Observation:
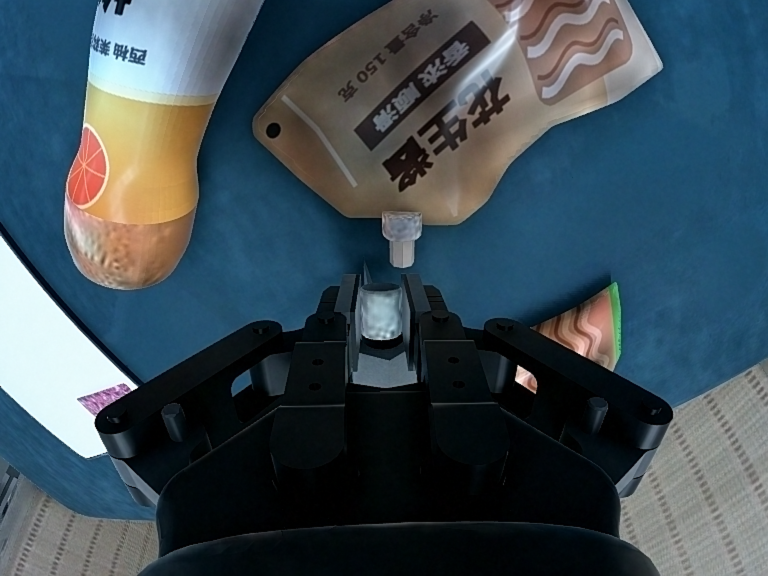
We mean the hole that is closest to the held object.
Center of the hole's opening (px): [382, 333]
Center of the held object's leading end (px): [381, 334]
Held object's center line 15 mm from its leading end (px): [380, 297]
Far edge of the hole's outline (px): [382, 319]
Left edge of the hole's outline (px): [359, 334]
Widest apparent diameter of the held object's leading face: 42 px
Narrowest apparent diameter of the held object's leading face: 15 px
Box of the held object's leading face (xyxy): [360, 327, 402, 341]
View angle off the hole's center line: 49°
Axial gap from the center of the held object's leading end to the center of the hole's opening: 5.1 mm
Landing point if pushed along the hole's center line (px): [381, 343]
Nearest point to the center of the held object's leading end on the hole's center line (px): [382, 324]

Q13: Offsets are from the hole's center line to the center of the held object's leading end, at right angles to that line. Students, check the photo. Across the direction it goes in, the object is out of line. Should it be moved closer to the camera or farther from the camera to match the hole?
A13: Farther

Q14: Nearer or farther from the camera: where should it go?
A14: farther

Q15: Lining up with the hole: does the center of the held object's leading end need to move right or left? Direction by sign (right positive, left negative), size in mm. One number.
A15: 0.6

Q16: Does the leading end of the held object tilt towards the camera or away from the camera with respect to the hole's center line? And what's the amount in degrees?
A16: Towards, 21°

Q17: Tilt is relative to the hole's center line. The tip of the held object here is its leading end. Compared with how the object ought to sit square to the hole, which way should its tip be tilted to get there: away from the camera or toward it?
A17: Away from the camera
